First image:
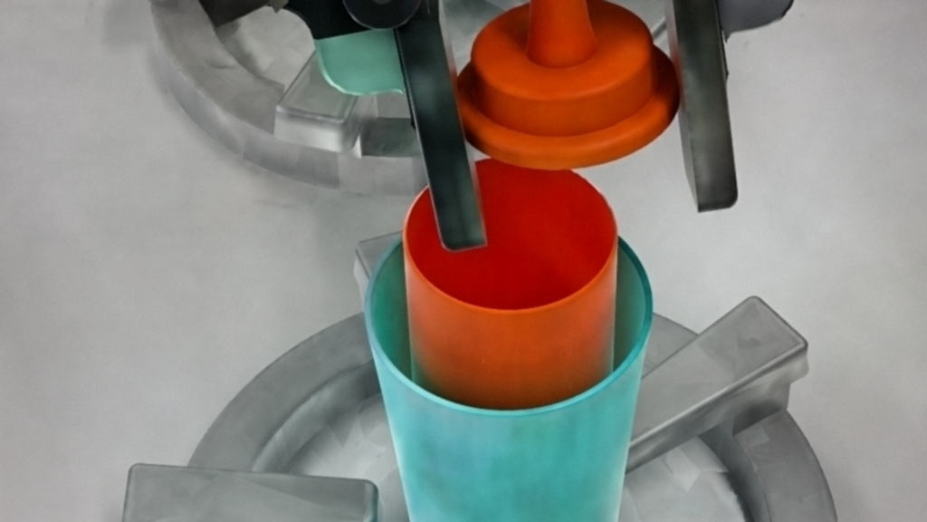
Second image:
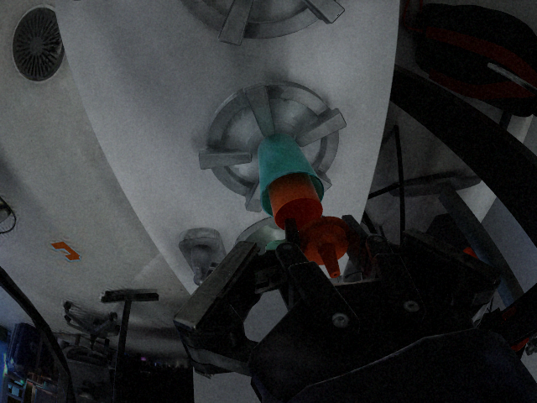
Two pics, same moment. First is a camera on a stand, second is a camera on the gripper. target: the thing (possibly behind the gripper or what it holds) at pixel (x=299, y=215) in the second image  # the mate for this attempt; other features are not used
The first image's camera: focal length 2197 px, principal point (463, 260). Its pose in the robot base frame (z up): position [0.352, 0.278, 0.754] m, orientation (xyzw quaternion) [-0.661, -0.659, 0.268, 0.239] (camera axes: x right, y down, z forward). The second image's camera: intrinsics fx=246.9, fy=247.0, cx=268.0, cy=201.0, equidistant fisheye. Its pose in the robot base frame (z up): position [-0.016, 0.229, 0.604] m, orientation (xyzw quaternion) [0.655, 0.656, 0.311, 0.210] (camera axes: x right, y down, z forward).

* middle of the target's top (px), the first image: (510, 230)
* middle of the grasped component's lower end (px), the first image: (566, 102)
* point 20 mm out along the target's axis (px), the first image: (507, 143)
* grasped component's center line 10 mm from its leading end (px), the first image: (561, 49)
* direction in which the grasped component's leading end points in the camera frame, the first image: [0.10, 0.77, 0.63]
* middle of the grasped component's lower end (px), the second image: (322, 238)
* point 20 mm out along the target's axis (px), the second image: (305, 238)
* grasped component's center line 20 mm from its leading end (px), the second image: (330, 261)
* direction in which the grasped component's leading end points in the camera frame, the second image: [-0.08, -0.57, 0.82]
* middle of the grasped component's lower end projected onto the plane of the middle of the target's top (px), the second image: (312, 210)
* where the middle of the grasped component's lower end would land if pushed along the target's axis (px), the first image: (566, 209)
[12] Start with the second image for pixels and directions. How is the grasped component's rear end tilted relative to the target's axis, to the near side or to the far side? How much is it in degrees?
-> 9° to the near side
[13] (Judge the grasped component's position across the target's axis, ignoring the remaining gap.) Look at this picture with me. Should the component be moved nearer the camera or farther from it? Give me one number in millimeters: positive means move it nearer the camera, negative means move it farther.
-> -0.7 mm
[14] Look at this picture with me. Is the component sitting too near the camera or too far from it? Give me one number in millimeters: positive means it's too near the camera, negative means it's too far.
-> +0.7 mm
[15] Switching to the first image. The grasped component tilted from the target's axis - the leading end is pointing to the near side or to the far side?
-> near side
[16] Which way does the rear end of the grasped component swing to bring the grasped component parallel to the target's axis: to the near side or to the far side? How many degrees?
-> 9° to the near side
